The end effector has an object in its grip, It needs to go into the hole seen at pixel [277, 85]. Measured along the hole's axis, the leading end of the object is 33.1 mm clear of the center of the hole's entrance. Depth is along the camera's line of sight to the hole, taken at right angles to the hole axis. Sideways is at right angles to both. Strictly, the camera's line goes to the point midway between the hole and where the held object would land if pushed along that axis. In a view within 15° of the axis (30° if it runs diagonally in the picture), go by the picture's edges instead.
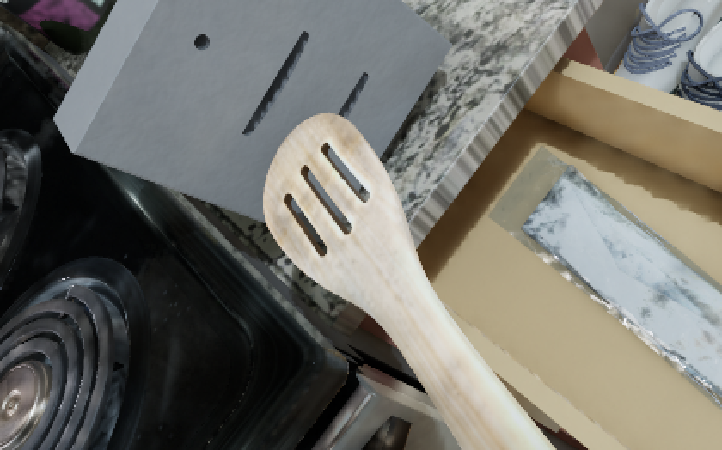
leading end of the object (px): (286, 142)
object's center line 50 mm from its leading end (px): (329, 204)
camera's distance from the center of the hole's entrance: 32.5 cm
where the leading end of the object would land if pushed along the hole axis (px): (255, 114)
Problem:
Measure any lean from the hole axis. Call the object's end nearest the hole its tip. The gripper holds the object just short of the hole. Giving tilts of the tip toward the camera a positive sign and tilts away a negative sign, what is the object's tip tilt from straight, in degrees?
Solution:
-2°
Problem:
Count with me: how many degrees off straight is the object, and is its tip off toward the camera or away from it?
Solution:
2 degrees, away from the camera.
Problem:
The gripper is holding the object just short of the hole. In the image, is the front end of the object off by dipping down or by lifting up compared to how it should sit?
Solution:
up
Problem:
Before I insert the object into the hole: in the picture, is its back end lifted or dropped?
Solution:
Dropped
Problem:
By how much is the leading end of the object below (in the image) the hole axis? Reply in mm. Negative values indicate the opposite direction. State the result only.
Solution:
+17
